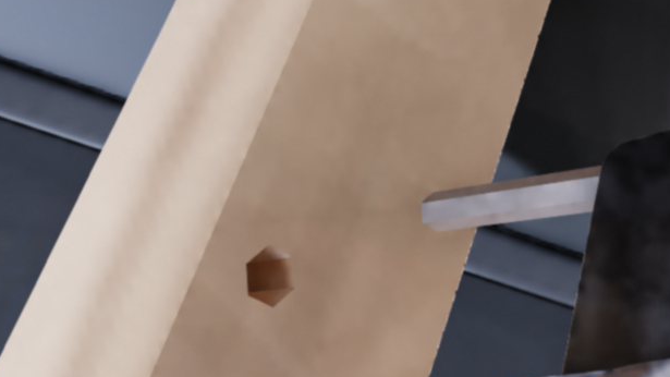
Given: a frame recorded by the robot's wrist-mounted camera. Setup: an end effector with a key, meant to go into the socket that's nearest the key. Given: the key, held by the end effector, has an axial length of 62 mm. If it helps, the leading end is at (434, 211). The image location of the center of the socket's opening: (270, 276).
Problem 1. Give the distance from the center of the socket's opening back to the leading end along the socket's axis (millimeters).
32.3
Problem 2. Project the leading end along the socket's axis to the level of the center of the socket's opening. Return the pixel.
(279, 235)
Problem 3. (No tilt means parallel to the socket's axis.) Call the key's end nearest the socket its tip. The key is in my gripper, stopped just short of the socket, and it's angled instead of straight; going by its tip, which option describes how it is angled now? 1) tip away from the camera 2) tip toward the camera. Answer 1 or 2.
2
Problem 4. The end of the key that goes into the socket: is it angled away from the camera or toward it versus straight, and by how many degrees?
Toward the camera, 3.0°
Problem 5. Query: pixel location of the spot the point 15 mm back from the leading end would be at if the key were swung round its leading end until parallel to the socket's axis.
(523, 198)
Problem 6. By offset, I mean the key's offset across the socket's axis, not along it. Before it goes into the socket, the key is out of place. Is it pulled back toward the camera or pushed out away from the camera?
Pushed out
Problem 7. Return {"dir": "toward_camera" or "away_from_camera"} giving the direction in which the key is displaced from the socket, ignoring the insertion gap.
{"dir": "away_from_camera"}
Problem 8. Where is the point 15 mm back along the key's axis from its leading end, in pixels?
(529, 198)
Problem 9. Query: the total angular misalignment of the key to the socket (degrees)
3.0
